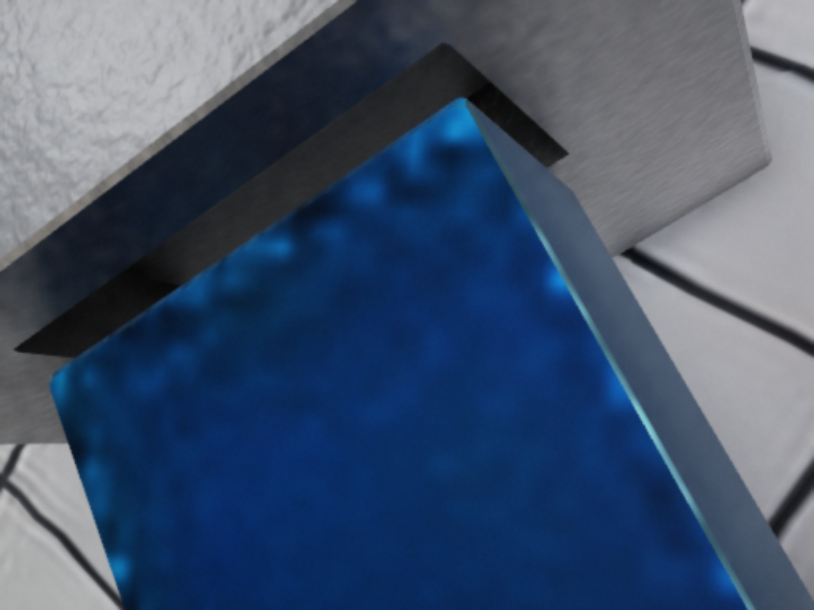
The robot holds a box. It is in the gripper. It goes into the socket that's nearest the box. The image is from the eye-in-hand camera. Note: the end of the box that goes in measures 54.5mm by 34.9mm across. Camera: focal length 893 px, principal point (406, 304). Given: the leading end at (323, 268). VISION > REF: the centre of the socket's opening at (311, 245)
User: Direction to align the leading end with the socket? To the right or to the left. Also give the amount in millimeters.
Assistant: 0.1 mm left
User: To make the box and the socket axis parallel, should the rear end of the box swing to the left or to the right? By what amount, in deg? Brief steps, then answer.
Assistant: Leading end at (323, 268)
30 mm back along its center line: (434, 509)
If it were straight, that would be at (431, 511)
The difference has a component of 3.9 px to the right
At about 9.6 px/mm, that's 3.9 / 9.6 = 0.4 mm
Its rear end leans asin(0.4 / 30) = 1° that way, so its leading end points to the left
Answer: 1° left
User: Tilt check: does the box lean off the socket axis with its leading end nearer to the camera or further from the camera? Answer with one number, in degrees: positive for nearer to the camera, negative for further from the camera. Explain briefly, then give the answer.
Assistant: If it were straight, the box would be seen about 67° from end-on
It's seen about 68° from end-on
Its rear end leans 68 - 67 = 1° further from the camera, so its leading end points nearer to the camera
Answer: 1
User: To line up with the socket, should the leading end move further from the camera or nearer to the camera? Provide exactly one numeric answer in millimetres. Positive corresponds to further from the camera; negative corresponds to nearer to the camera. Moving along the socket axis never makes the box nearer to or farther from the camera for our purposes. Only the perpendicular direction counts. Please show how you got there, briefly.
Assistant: Leading end at (323, 268), socket at (311, 245)
Gap along the axis ≈ 1.3 mm
Pushed straight in, it lands at (318, 259)
Its miss has a component of 16.0 px further from the camera
Scale that way ≈ 3.62 px/mm
Offset = 16.0 / 3.62 = 4.4 mm
Answer: -4.4
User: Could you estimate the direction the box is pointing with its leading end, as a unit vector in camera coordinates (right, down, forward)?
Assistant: [-0.42, -0.85, 0.31]
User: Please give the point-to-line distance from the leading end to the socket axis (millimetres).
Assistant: 4.4
